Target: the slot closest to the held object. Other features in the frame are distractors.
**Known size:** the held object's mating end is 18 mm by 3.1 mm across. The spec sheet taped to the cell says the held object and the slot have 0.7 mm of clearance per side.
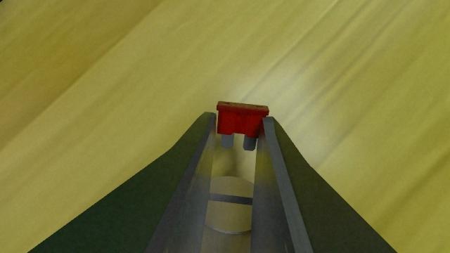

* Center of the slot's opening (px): (231,199)
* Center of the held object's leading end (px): (237,149)
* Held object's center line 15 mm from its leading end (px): (241,116)
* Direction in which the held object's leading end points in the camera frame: [-0.08, 0.89, 0.44]
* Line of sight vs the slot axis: 49 degrees
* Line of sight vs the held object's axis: 57 degrees

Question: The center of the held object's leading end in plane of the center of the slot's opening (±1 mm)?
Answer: No
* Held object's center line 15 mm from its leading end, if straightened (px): (241,115)
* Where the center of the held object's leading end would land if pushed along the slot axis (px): (232,189)
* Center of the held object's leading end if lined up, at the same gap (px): (236,156)

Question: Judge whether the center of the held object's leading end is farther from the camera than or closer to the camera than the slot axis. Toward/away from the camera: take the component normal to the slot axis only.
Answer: Farther

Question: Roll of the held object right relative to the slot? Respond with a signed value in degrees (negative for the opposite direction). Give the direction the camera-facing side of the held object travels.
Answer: -1
